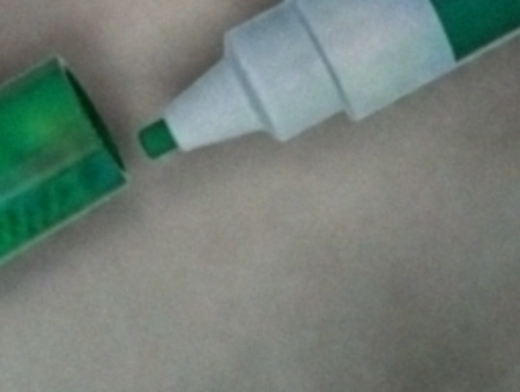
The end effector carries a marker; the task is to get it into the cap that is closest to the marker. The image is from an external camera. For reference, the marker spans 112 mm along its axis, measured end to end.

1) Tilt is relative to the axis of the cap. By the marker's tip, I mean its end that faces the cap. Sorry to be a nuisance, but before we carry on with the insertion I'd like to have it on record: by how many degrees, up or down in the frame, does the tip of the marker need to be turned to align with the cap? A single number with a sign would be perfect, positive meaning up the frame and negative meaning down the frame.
-2.1°
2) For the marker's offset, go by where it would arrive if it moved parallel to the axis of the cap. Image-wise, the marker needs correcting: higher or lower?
Higher
